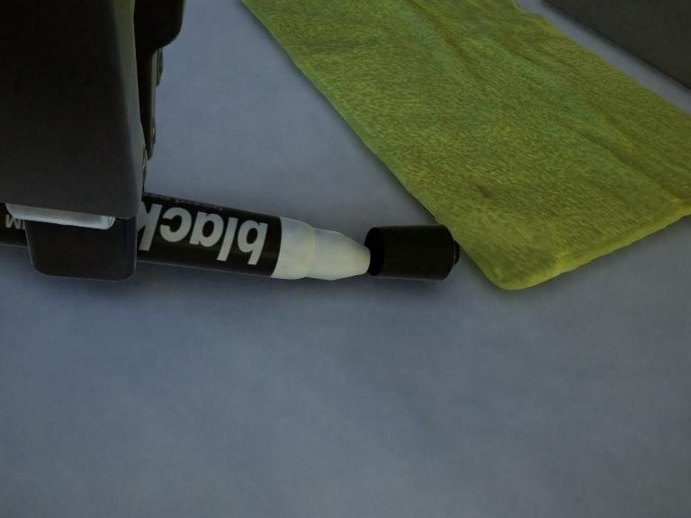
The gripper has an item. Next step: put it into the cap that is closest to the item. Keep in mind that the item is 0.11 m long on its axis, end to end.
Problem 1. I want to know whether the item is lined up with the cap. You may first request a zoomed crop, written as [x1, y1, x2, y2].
[210, 160, 440, 390]
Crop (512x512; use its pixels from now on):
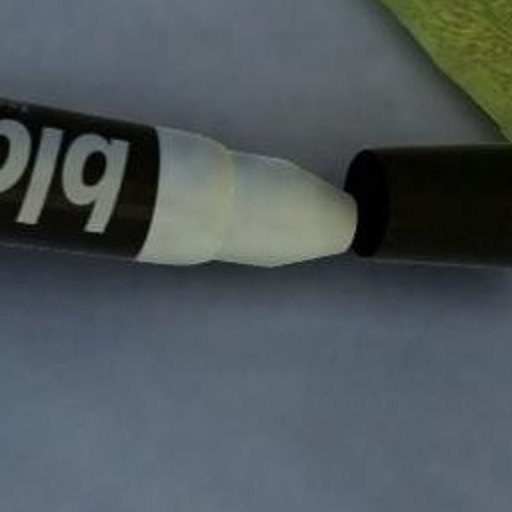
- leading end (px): (344, 223)
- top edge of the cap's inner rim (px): (366, 149)
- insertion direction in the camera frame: [0.93, 0.01, 0.37]
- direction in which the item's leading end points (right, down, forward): [0.92, 0.14, 0.37]
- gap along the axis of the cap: 2.3 mm
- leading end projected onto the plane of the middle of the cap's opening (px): (359, 223)
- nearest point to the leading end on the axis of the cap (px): (350, 203)

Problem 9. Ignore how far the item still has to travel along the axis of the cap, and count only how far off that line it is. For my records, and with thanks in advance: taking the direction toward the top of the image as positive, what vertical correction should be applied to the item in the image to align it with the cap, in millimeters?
+2.8 mm

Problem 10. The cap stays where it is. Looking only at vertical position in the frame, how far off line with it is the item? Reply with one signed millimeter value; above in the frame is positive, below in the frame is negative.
-2.8 mm

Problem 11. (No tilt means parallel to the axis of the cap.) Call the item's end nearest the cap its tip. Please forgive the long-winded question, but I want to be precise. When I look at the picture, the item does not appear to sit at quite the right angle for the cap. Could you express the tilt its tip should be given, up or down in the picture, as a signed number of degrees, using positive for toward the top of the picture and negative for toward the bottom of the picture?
+8°

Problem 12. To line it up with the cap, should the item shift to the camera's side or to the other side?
the camera's side

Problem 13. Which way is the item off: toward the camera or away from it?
Away from the camera, 2.1 mm.
